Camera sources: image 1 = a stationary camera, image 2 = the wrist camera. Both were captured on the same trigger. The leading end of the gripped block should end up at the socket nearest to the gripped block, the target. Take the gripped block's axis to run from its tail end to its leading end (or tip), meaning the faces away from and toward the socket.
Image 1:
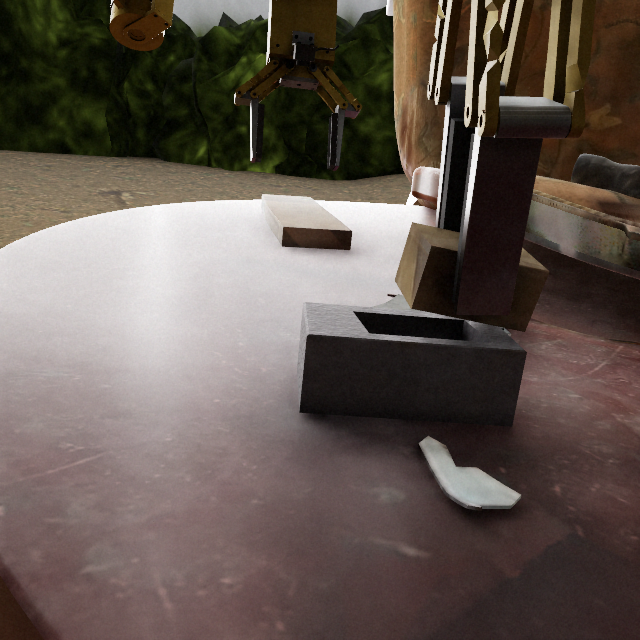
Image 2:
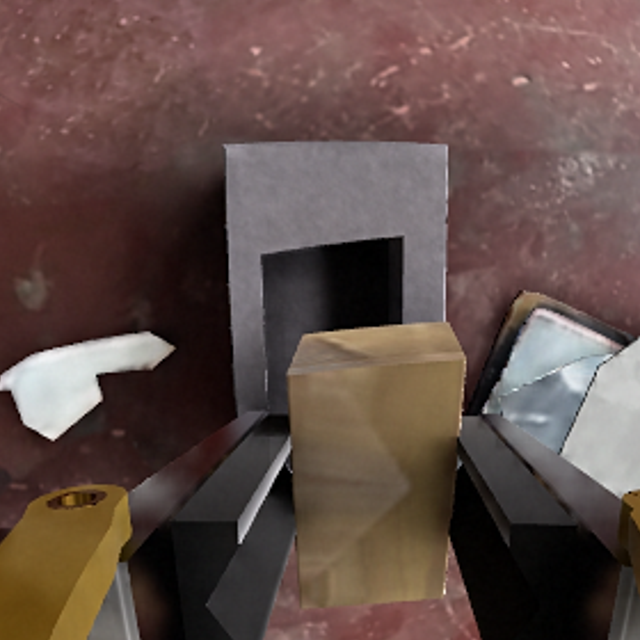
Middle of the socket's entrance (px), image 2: (334, 356)

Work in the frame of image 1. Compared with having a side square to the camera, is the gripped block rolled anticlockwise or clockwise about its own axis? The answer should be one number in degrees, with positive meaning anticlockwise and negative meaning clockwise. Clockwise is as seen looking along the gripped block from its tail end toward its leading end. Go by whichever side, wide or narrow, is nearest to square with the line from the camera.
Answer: +19.2
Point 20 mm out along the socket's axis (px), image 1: (426, 281)
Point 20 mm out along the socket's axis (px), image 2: (344, 371)
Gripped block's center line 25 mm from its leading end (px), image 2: (373, 488)

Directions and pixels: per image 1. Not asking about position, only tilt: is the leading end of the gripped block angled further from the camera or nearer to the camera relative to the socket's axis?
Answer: Further

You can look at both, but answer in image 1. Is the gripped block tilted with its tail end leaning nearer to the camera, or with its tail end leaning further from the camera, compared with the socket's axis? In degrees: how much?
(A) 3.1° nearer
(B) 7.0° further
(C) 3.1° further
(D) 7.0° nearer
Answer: D
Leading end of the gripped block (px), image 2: (373, 435)

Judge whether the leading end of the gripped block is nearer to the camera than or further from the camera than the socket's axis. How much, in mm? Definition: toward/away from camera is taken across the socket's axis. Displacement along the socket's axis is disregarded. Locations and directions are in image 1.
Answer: Further, 11.7 mm

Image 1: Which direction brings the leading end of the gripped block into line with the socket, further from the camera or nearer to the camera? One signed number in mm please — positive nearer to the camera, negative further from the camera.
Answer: +11.7
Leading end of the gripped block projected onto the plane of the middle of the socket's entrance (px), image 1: (454, 324)
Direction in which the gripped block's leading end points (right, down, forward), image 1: [-0.23, 0.88, 0.42]
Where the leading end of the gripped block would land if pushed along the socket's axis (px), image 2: (367, 425)

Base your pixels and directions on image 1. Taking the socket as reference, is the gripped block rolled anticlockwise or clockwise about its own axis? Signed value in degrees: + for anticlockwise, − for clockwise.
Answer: -0.6

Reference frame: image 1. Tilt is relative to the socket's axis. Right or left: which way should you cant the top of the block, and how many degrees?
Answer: Left, 9.2 degrees
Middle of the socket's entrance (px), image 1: (419, 326)
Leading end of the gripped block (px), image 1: (457, 305)
